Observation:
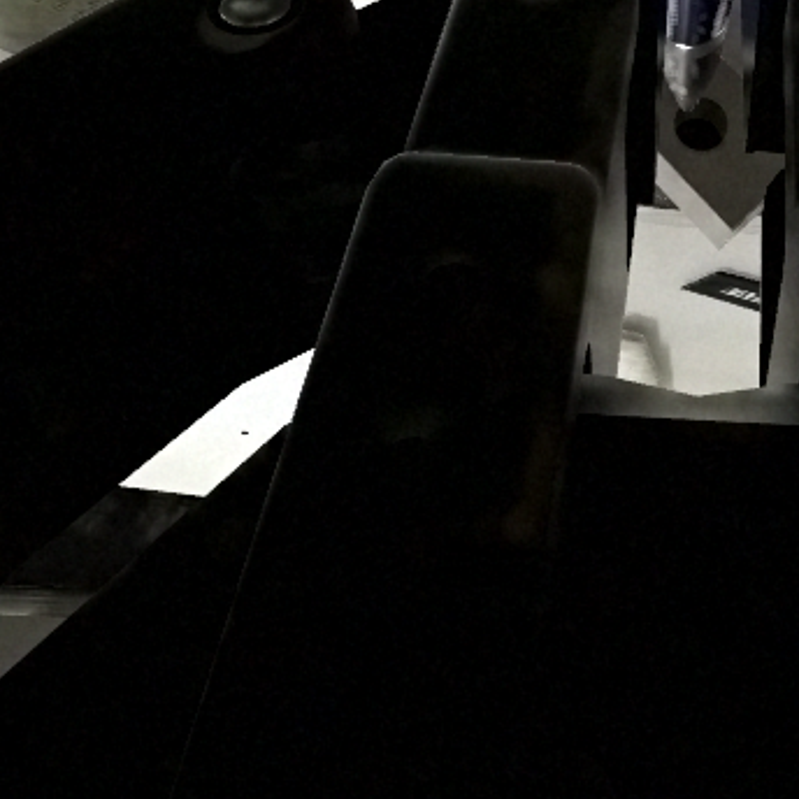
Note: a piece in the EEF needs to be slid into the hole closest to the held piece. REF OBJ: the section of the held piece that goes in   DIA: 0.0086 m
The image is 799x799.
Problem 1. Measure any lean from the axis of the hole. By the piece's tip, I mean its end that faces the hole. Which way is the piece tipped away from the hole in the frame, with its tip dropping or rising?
dropping
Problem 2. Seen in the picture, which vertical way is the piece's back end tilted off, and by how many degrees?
Up, 3°
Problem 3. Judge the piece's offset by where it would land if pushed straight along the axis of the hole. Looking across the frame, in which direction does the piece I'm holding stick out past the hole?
To the left.
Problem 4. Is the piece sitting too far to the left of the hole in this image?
Yes
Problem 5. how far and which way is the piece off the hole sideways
4 mm left
